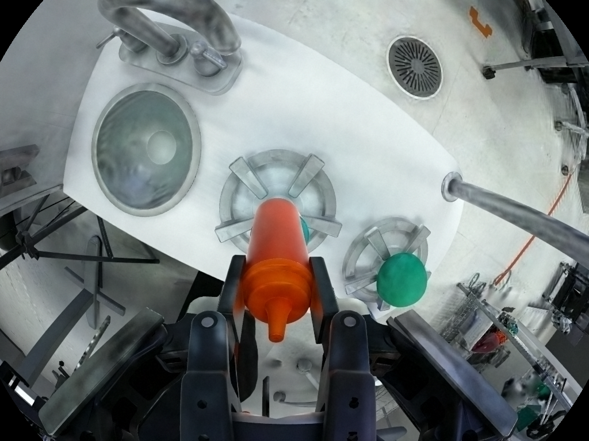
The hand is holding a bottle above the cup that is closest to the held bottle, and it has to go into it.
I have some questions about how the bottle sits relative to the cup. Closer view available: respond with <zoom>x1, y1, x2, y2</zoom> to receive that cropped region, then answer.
<zoom>190, 100, 440, 350</zoom>
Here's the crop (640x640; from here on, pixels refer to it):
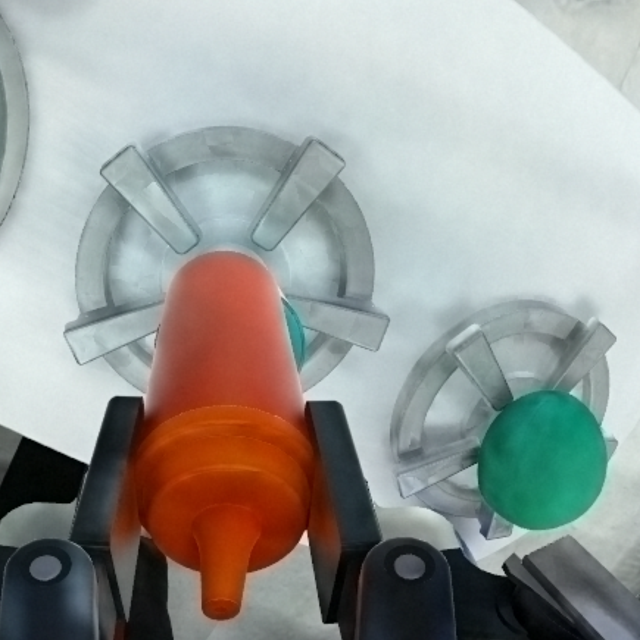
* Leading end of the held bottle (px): x=223, y=304
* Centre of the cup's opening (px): x=230, y=351
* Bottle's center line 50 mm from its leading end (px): x=230, y=381
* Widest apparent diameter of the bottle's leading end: 114 px
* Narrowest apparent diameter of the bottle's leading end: 106 px
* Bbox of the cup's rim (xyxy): [159, 283, 301, 413]
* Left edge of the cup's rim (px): x=158, y=356
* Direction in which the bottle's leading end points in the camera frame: [-0.10, -0.35, 0.93]
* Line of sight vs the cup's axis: 24.6 deg
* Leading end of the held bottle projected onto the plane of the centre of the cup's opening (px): x=222, y=302
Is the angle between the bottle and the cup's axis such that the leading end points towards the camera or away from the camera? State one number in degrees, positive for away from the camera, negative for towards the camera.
-0.5
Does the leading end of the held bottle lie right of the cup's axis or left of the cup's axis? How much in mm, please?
Left, 1 mm
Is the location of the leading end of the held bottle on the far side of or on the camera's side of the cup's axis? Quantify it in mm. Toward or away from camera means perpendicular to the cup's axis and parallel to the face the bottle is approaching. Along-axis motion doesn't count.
Camera's side, 17 mm
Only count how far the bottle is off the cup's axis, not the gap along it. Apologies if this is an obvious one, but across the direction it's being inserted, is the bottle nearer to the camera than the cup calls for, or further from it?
nearer
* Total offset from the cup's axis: 17 mm
